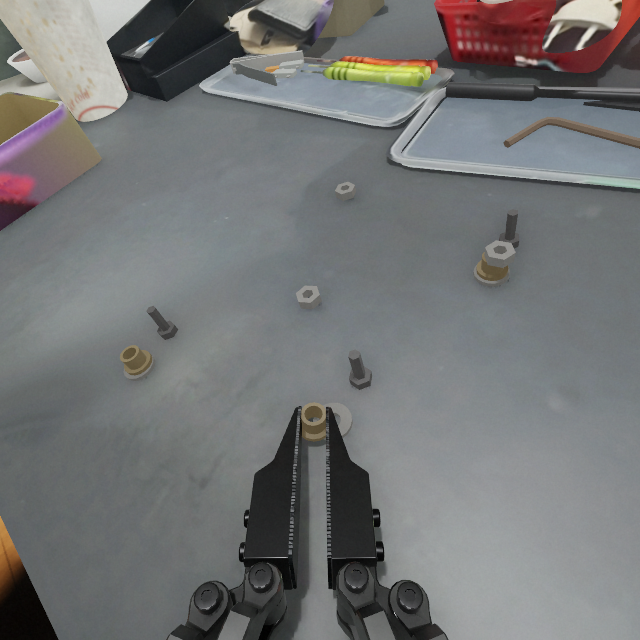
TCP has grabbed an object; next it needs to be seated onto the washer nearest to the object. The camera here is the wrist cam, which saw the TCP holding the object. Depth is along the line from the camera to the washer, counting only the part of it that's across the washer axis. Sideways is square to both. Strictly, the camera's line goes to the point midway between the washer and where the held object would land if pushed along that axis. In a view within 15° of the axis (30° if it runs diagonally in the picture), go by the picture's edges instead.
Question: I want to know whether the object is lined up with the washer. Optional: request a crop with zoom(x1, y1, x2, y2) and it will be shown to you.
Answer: zoom(230, 370, 350, 490)
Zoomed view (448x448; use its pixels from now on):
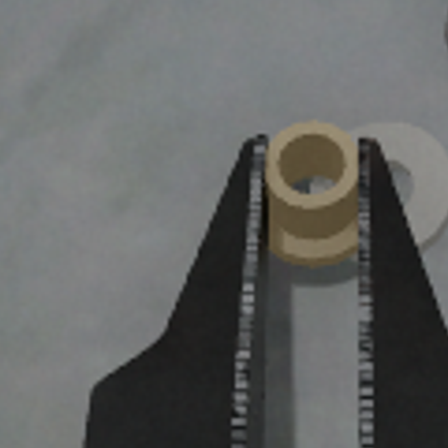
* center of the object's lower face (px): (315, 205)
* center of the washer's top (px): (381, 188)
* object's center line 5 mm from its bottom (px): (313, 182)
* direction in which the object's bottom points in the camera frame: [0.03, 0.66, 0.75]
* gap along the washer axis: 2.0 mm
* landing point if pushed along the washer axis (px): (319, 213)
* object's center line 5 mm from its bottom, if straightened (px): (304, 184)
